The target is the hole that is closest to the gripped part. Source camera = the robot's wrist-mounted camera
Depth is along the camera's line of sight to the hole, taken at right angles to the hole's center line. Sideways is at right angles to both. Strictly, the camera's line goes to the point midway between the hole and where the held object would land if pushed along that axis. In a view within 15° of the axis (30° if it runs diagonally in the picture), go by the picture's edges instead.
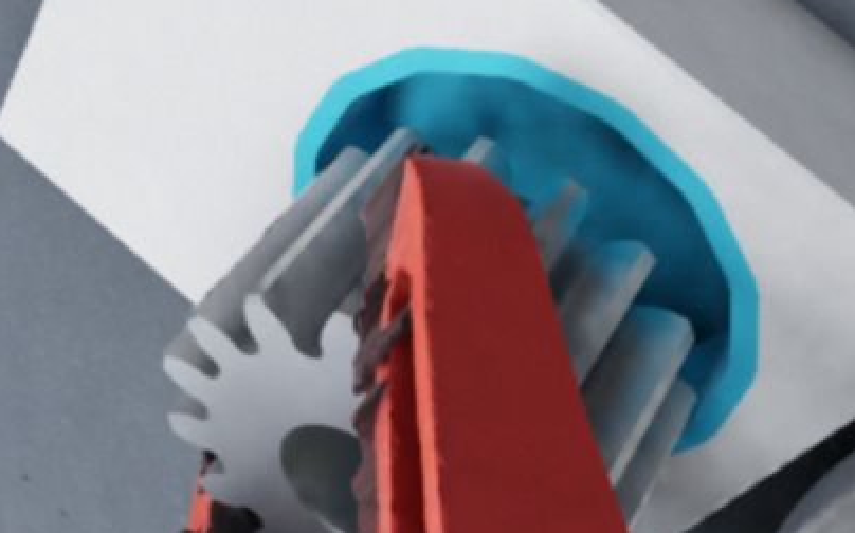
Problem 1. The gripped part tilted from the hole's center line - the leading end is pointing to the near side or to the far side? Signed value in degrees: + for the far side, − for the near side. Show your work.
Leading end at [491, 305]
10 mm back along its center line: [442, 374]
If it were straight, that would be at [444, 370]
The difference has a component of 4.0 px to the far side
At about 6.83 px/mm, that's 4.0 / 6.83 = 0.6 mm
Its back end leans asin(0.6 / 10) = 3° that way, so its leading end points to the near side
So: -3

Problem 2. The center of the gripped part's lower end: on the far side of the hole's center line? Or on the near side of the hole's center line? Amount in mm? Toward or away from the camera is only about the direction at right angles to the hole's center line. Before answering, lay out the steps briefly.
Leading end at [491, 305], hole at [507, 270]
Gap along the axis ≈ 3.2 mm
Pushed straight in, it lands at [505, 286]
Its miss has a component of 13.5 px to the far side
Scale that way ≈ 6.96 px/mm
Offset = 13.5 / 6.96 = 1.9 mm
So: 1.9 mm to the far side

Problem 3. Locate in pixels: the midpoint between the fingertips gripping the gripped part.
[386, 334]

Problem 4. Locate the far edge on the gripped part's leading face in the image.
[419, 405]

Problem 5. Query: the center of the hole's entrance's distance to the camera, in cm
14.0 cm
